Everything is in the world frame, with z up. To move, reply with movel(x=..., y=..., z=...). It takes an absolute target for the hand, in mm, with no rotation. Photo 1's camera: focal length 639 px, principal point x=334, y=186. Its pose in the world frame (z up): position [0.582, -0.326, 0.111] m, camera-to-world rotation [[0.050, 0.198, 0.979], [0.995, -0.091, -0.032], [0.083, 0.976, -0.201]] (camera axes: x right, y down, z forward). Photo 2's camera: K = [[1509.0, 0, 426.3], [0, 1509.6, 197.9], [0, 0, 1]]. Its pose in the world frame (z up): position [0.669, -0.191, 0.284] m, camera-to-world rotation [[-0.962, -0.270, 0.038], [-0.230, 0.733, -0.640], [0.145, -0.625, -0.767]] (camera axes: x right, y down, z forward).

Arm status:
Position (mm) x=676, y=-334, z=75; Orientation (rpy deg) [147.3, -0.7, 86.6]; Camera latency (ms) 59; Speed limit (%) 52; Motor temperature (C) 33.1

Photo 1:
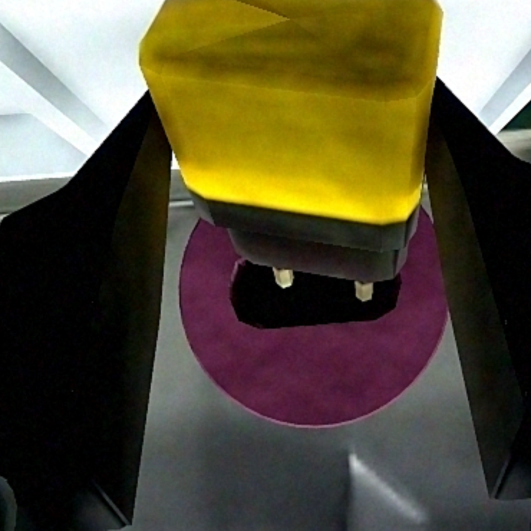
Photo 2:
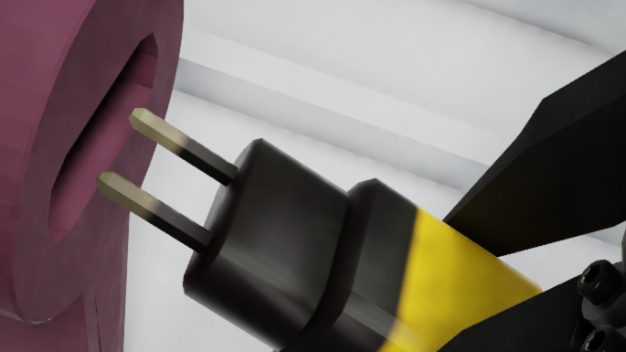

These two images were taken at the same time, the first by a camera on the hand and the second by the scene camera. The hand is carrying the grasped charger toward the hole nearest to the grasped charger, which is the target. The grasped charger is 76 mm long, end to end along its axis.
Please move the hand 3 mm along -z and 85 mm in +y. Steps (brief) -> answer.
Now at x=676, y=-334, z=75
Move by x=0, y=85, z=-3
x: 676 + 0 = 676
y: -334 + 85 = -249
z: 75 - 3 = 72
Final answer: movel(x=676, y=-249, z=72)
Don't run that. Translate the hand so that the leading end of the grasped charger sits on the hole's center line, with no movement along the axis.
movel(x=676, y=-336, z=74)
